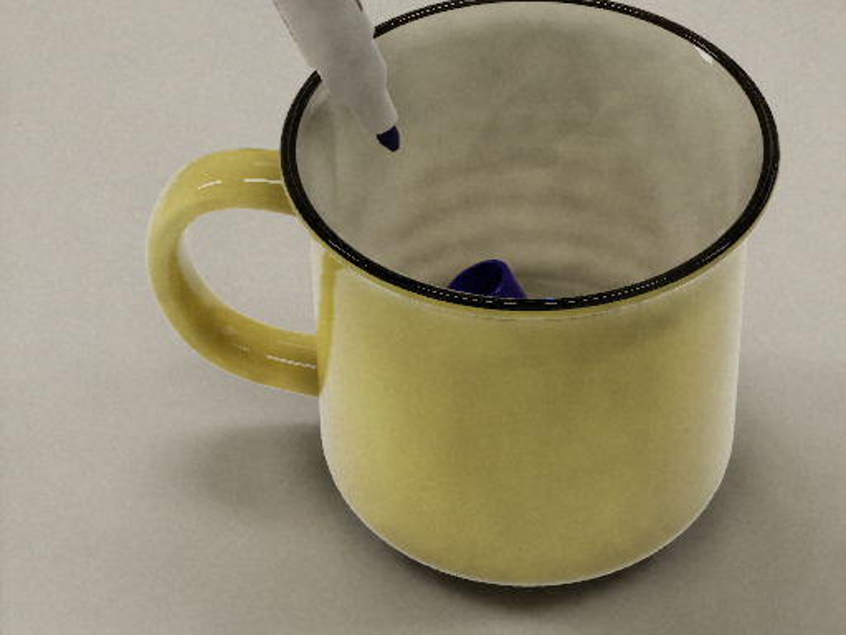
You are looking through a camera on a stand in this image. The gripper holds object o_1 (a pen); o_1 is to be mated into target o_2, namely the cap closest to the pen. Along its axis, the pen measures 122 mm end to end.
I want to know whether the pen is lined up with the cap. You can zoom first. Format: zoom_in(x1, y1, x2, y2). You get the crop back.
zoom_in(250, 0, 610, 360)
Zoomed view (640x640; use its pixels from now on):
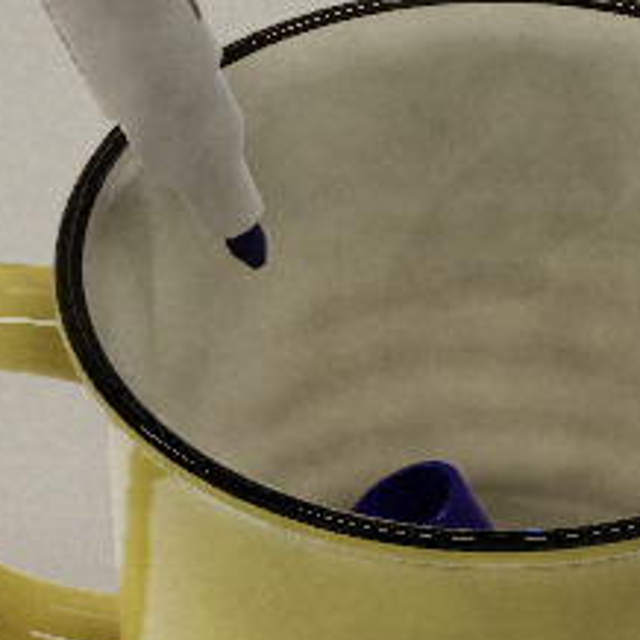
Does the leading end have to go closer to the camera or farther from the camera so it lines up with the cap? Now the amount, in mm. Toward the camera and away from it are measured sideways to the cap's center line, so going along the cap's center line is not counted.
closer, 2.8 mm
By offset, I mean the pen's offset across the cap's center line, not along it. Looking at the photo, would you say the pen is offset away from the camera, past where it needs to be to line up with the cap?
Yes
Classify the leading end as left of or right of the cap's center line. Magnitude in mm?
right, 1.7 mm
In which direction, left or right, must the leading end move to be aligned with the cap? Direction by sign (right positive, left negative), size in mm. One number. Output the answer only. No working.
-1.7
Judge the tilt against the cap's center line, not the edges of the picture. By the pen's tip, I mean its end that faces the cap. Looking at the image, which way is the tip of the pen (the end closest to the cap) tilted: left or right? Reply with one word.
left
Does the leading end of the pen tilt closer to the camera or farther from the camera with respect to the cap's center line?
farther
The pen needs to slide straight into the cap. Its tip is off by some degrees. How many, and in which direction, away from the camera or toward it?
8 degrees, away from the camera.
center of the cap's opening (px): [400, 505]
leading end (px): [260, 266]
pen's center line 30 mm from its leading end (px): [152, 65]
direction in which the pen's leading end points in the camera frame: [0.38, 0.68, 0.62]
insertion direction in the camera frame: [0.49, 0.71, 0.50]
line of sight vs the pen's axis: 55 deg
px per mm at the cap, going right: 8.6
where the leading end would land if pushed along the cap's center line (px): [406, 487]
